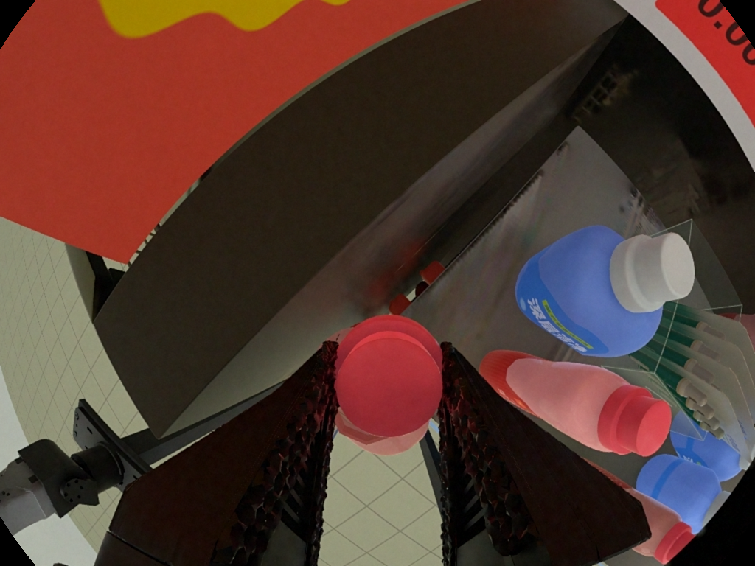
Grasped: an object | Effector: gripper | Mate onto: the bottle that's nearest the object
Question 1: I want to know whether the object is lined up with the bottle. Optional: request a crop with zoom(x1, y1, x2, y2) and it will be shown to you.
zoom(240, 220, 530, 510)
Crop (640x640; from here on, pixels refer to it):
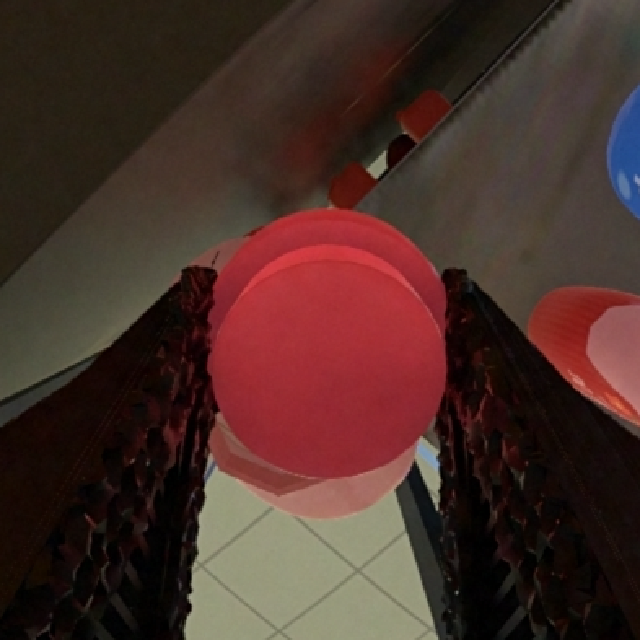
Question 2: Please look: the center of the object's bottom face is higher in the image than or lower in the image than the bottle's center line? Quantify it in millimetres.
18.8 mm higher
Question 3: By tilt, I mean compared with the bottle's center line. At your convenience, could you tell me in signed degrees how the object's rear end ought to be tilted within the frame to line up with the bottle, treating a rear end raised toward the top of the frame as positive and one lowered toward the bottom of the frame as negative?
+5°
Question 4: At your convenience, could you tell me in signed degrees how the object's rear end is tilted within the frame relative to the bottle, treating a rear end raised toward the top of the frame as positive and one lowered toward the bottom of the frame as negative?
-5°
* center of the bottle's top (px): (280, 417)
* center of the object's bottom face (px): (328, 325)
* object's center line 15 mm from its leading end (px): (328, 350)
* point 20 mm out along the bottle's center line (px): (272, 452)
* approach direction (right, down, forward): [0.03, 0.14, 0.99]
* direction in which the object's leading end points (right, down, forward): [0.03, 0.05, 1.00]
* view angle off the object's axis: 13 deg
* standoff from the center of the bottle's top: 13.2 mm
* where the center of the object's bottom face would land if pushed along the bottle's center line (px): (327, 314)
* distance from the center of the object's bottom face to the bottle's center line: 20.5 mm
